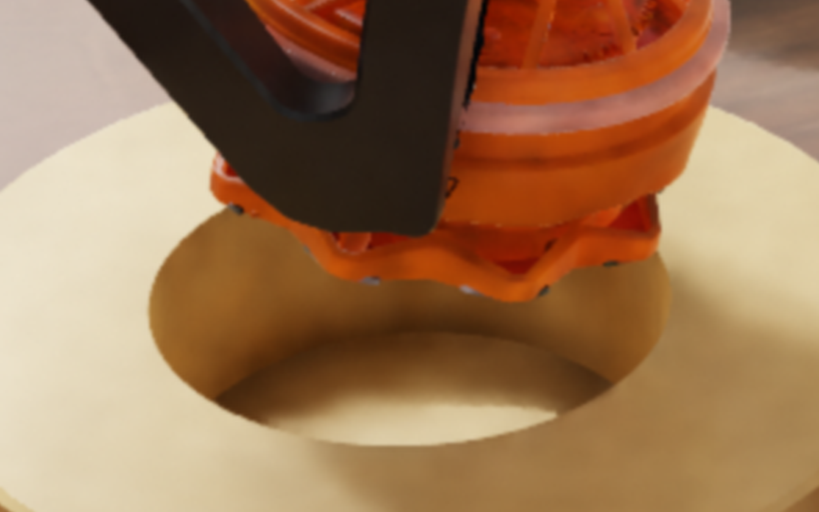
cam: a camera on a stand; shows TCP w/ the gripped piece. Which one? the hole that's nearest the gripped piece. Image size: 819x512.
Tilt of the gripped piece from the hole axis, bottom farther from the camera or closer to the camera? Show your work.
Bottom at (436, 160)
10 mm back along its center line: (450, 76)
If it were straight, that would be at (432, 73)
The difference has a component of 2.1 px closer to the camera
At about 4.84 px/mm, that's 2.1 / 4.84 = 0.4 mm
Its tail end leans asin(0.4 / 10) = 2° that way, so its bottom points farther from the camera
=> farther
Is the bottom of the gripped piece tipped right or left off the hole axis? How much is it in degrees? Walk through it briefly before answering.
Bottom at (436, 160)
10 mm back along its center line: (450, 76)
If it were straight, that would be at (432, 73)
The difference has a component of 17.1 px right
At about 10.06 px/mm, that's 17.1 / 10.06 = 1.7 mm
Its tail end leans asin(1.7 / 10) = 10° that way, so its bottom points left
=> 10 deg left
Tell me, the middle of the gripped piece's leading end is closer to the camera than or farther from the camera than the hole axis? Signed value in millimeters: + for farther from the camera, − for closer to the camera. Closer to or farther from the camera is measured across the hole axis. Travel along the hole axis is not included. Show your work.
Bottom at (436, 160), hole at (408, 293)
Gap along the axis ≈ 14.7 mm
Pushed straight in, it lands at (440, 282)
Its miss has a component of 9.3 px farther from the camera
Scale that way ≈ 5.23 px/mm
Offset = 9.3 / 5.23 = 1.8 mm
=> 1.8
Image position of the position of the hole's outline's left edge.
(148, 303)
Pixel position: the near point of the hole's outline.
(413, 445)
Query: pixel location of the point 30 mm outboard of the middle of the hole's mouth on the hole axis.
(397, 36)
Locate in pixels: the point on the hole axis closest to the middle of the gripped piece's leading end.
(402, 170)
